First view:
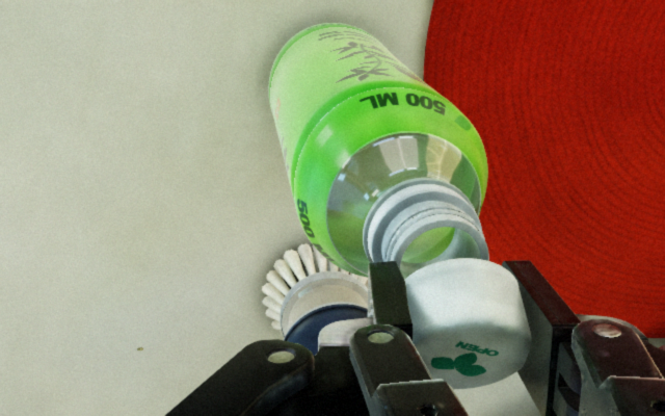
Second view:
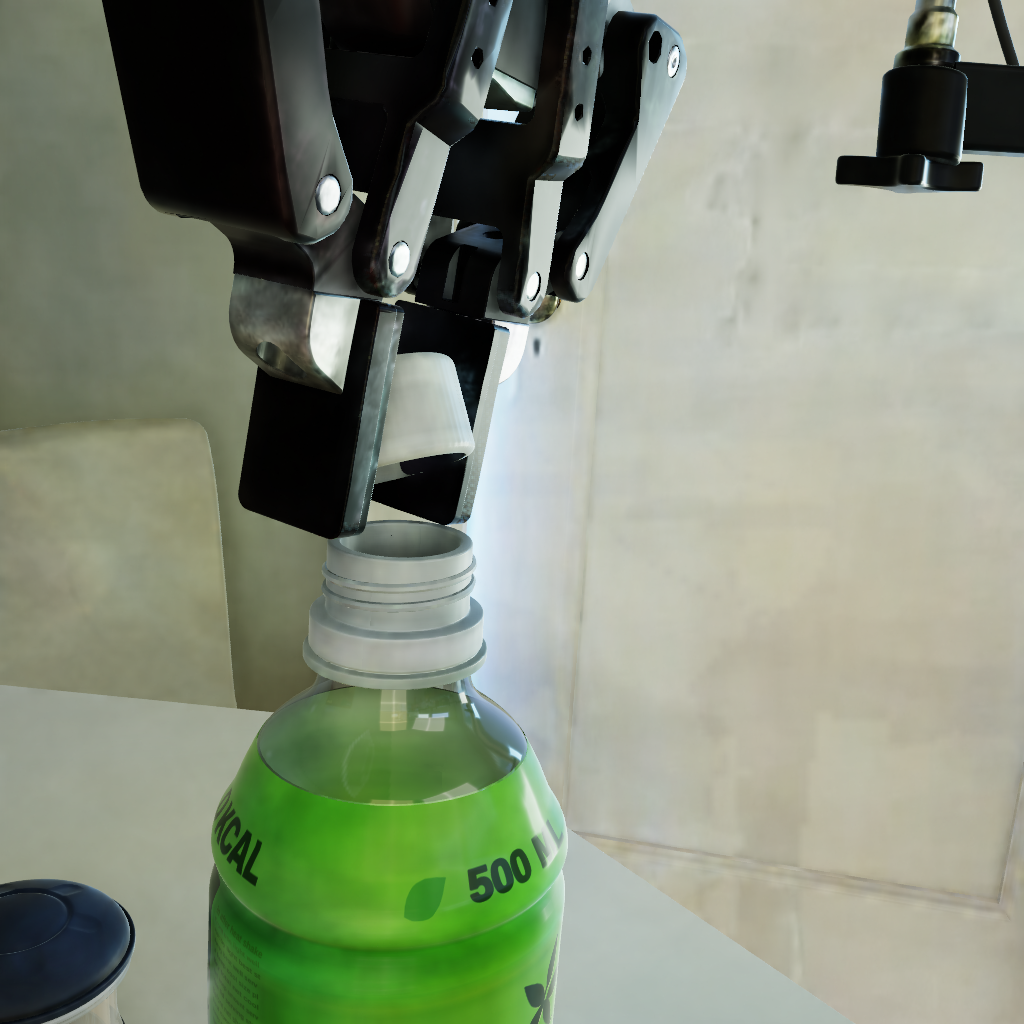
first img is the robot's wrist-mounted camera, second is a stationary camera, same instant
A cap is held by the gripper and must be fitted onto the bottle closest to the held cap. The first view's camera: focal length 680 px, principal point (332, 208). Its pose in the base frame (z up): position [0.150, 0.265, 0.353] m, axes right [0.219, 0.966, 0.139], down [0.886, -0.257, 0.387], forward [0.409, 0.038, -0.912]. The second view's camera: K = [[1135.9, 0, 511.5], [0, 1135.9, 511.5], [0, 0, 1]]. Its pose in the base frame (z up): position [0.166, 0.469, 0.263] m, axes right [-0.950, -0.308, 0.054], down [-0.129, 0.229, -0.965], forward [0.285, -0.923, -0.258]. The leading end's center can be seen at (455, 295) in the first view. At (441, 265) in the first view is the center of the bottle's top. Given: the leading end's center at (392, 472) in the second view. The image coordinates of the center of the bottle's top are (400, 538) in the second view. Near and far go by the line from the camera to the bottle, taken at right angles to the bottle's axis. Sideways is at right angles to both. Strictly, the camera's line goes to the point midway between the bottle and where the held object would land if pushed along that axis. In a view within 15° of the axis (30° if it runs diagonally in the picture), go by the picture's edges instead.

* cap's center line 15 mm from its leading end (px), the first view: (465, 350)
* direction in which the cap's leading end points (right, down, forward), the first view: [-0.02, -0.72, 0.69]
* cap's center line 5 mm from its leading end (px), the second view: (385, 444)
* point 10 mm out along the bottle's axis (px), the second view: (402, 482)
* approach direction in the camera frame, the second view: [-0.05, 0.96, 0.26]
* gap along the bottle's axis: 11.5 mm
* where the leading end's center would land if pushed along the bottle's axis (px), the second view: (390, 536)
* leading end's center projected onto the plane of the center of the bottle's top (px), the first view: (441, 272)
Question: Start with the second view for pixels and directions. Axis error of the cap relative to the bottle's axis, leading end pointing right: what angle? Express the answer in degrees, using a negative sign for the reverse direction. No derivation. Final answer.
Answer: +15
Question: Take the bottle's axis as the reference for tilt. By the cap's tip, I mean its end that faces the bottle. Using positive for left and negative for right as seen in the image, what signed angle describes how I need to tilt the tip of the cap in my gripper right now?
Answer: 15°
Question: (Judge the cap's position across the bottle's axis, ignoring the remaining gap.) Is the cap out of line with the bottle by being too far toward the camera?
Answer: No
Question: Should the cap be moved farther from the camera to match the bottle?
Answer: No
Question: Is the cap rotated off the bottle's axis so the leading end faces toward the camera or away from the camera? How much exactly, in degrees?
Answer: toward, 19°
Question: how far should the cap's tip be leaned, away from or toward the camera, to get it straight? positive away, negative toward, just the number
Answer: +19°
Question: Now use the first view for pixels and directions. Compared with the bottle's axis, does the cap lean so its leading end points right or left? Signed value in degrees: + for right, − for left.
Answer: +17
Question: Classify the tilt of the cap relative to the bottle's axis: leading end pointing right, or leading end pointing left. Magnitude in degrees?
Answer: right, 17°
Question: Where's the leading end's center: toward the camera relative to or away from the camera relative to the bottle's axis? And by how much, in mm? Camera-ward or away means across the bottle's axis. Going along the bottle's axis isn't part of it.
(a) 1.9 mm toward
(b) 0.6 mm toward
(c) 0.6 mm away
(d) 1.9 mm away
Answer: d
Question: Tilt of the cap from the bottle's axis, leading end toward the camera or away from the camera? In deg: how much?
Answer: toward, 18°
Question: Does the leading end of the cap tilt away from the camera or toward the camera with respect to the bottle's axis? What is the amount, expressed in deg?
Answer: toward, 18°
